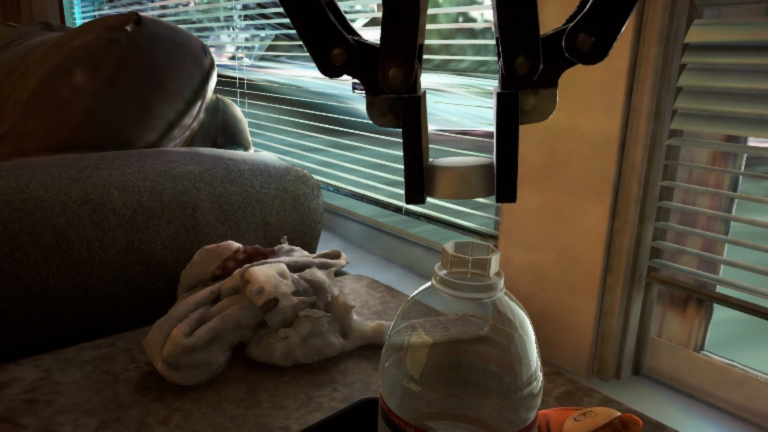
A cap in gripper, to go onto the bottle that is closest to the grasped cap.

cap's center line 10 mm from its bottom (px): [460, 163]
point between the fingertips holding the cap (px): [461, 196]
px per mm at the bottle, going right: 2.7
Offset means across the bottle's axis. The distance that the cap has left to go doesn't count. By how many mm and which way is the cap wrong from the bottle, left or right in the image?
5.3 mm left
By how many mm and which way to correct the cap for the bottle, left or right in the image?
5.3 mm right
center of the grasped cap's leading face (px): [461, 191]
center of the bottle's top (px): [471, 248]
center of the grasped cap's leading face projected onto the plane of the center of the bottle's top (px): [456, 254]
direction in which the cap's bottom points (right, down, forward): [0.05, 0.97, 0.23]
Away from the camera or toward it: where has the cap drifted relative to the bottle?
Toward it
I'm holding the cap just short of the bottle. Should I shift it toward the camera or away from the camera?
I should shift it away from the camera.
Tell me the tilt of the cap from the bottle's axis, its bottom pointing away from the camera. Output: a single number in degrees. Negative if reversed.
-2
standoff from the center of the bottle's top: 23.4 mm
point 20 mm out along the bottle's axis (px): [475, 197]
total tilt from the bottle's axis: 6°
